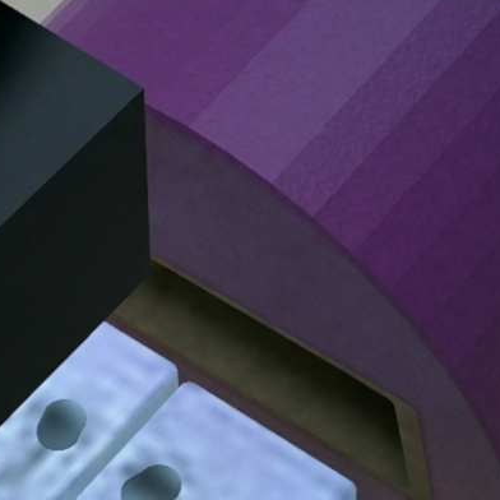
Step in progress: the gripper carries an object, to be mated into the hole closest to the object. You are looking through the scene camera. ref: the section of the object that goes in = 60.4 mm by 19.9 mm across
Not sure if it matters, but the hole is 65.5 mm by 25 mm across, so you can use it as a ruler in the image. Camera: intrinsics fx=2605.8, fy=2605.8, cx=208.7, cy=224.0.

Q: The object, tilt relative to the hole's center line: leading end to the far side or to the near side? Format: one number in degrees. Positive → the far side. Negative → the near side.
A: 4

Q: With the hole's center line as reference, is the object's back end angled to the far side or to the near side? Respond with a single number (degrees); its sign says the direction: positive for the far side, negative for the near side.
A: -4

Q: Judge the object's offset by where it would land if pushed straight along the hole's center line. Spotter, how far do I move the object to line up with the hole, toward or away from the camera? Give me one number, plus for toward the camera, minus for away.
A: -1.6 mm

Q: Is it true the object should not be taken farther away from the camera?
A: No

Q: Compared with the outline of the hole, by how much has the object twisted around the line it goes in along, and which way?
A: Clockwise, 7°.

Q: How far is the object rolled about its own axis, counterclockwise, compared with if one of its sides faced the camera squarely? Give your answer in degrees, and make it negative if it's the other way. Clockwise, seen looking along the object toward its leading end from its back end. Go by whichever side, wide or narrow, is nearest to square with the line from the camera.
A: 22

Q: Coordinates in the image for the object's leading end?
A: [194, 409]

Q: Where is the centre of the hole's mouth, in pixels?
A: [227, 343]

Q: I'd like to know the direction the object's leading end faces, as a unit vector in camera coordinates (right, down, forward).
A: [0.62, -0.64, 0.45]

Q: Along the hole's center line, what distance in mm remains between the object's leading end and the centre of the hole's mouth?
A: 11.8 mm
